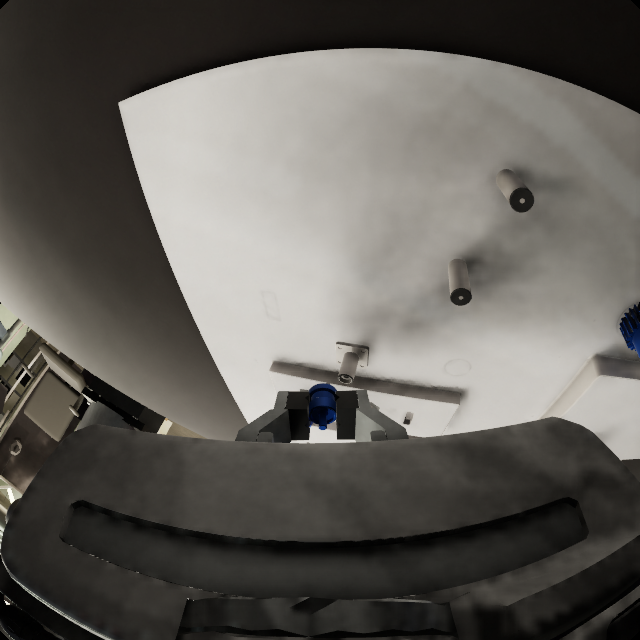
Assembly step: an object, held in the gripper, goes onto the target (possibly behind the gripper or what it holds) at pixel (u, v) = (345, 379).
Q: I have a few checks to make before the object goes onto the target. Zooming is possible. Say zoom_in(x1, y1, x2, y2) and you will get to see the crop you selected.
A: zoom_in(280, 340, 390, 450)
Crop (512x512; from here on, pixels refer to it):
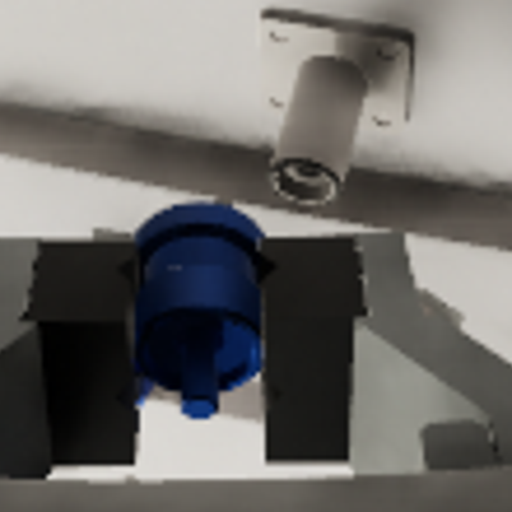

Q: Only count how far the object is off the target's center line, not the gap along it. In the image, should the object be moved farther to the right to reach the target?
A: Yes

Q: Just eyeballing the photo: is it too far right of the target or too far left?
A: It's too far left.

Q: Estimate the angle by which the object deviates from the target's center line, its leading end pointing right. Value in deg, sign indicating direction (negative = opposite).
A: -13

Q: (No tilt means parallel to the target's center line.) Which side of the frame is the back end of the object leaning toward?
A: Right

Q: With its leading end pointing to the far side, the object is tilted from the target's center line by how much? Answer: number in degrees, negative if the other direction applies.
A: 17

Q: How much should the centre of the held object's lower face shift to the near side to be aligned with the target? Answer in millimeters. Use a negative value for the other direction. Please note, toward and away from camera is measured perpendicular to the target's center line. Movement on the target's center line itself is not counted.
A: 1.3

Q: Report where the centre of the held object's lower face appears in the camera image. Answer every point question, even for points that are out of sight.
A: (199, 249)

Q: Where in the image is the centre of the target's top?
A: (303, 185)

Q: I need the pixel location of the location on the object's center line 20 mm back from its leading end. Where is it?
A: (199, 393)

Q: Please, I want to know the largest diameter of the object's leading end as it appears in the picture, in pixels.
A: 138 px

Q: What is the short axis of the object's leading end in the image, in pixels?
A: 98 px

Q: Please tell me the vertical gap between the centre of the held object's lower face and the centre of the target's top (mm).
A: 10.6 mm

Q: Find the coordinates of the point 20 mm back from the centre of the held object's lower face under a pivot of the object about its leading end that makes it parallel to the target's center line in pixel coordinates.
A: (145, 414)

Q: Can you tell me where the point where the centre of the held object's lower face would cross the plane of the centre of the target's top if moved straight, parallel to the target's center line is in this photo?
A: (225, 168)
